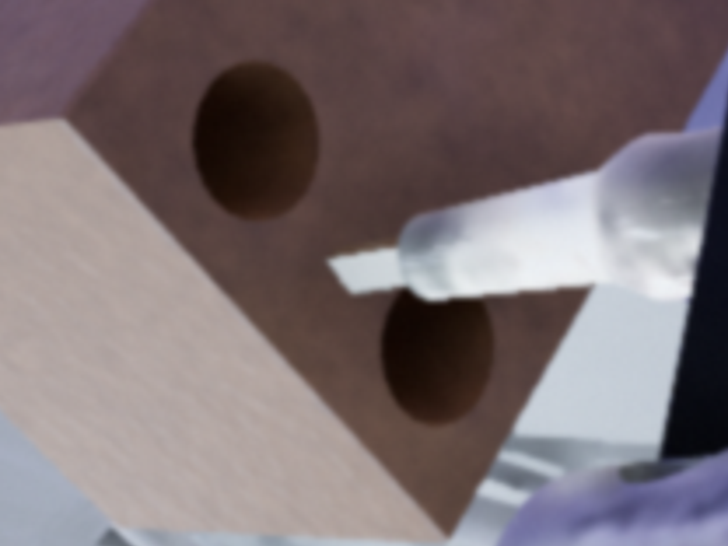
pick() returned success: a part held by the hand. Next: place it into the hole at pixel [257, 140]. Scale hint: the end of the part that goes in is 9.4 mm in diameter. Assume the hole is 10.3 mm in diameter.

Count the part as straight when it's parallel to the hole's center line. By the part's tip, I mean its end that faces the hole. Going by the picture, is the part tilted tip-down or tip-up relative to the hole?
tip-down
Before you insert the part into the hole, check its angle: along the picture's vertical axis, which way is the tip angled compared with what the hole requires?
Down
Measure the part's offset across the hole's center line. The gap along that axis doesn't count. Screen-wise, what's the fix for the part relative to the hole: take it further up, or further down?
Take it further up on the screen.
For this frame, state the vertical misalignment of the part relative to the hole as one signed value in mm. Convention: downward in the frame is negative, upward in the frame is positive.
-8.7 mm
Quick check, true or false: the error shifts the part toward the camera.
False
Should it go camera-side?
Yes.
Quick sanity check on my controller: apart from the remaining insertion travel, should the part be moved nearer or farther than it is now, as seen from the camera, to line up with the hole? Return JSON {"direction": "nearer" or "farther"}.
{"direction": "nearer"}
